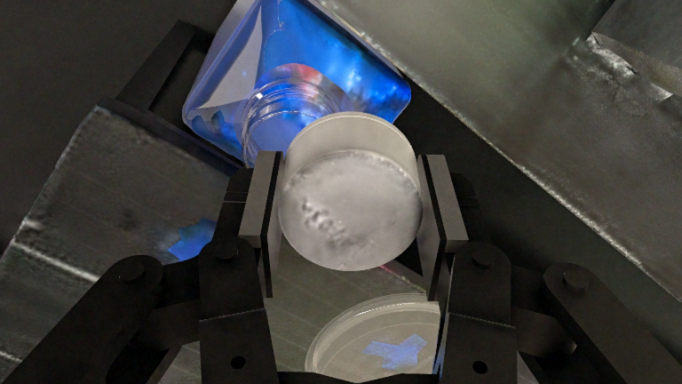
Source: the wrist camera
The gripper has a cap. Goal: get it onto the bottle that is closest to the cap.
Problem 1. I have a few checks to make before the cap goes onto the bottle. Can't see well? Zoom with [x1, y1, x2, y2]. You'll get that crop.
[170, 10, 500, 340]
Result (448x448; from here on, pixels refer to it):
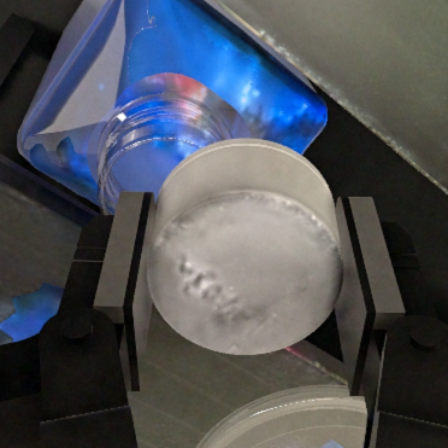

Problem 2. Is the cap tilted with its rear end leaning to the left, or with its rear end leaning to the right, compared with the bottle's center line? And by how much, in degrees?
6° left

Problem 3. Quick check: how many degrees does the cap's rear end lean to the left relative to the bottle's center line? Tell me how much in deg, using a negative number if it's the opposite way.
6

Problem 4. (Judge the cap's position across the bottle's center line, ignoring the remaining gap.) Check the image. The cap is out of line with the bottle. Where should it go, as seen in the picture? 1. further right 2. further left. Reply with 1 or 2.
2
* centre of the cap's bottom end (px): [244, 222]
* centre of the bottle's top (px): [166, 199]
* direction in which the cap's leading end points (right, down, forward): [0.01, -0.52, 0.86]
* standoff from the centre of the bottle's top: 17.7 mm
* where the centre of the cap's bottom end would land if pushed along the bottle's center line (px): [236, 188]
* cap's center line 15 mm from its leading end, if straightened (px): [252, 257]
